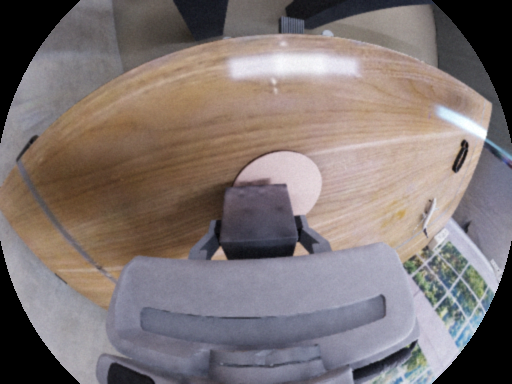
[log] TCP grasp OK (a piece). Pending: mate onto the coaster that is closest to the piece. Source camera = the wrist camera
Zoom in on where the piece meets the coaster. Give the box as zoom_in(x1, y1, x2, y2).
zoom_in(130, 40, 390, 300)
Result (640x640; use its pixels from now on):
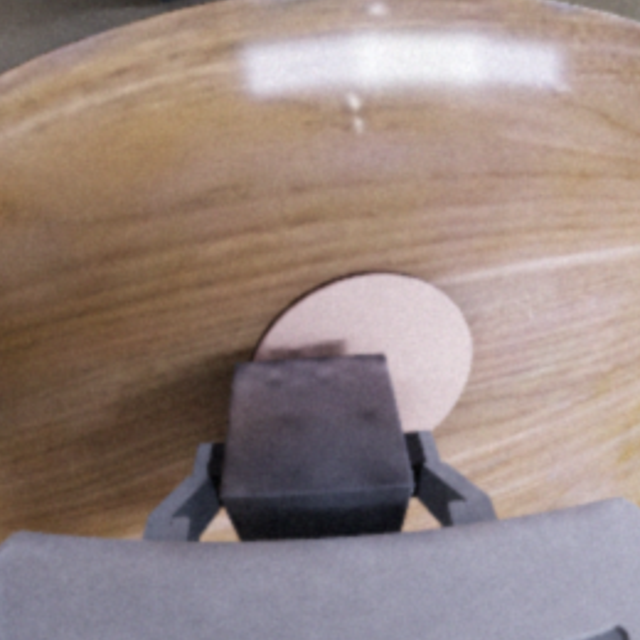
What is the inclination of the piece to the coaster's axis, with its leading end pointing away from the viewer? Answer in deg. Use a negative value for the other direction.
-5.2
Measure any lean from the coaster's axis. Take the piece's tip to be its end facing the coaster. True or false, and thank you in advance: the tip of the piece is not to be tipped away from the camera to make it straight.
False
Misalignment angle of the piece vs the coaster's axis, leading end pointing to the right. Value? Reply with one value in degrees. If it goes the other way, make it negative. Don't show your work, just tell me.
11.8
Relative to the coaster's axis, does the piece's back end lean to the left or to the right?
left
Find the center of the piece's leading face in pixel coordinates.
[313, 408]
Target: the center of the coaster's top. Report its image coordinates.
[366, 385]
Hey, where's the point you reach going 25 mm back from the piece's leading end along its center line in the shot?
[316, 462]
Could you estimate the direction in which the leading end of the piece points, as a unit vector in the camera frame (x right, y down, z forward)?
[-0.04, -0.70, 0.71]
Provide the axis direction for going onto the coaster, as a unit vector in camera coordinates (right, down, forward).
[-0.20, -0.57, 0.80]
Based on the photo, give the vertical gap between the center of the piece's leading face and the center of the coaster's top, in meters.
0.008 m
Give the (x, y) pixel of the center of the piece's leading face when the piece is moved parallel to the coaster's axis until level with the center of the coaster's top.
[309, 395]
